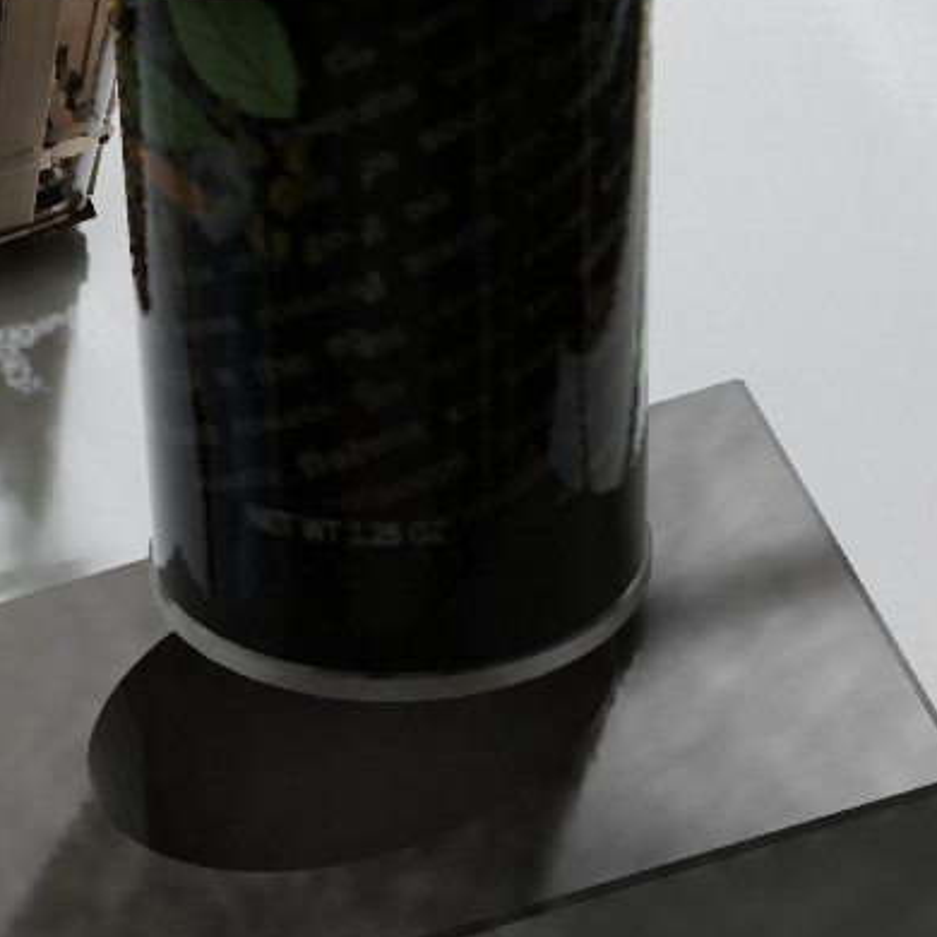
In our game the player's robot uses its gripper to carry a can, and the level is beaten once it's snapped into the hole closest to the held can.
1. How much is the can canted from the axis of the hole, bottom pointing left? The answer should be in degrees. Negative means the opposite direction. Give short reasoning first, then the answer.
Bottom at (399, 564)
30 mm back along its center line: (389, 227)
If it were straight, that would be at (305, 240)
The difference has a component of 83.4 px right
At about 13.2 px/mm, that's 83.4 / 13.2 = 6.3 mm
Its upper end leans asin(6.3 / 30) = 12° that way, so its bottom points left
So: 12
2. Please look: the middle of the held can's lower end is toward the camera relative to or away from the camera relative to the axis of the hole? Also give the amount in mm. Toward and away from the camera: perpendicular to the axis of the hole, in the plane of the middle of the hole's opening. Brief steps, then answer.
Bottom at (399, 564), hole at (348, 697)
Gap along the axis ≈ 6.1 mm
Pushed straight in, it lands at (417, 626)
Its miss has a component of 49.0 px away from the camera
Scale that way ≈ 6.75 px/mm
Offset = 49.0 / 6.75 = 7.3 mm
So: Away, 7.3 mm
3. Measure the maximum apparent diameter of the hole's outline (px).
545 px
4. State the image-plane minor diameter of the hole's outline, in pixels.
300 px
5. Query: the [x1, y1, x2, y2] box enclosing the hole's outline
[87, 543, 615, 871]
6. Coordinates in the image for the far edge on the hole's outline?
(311, 563)
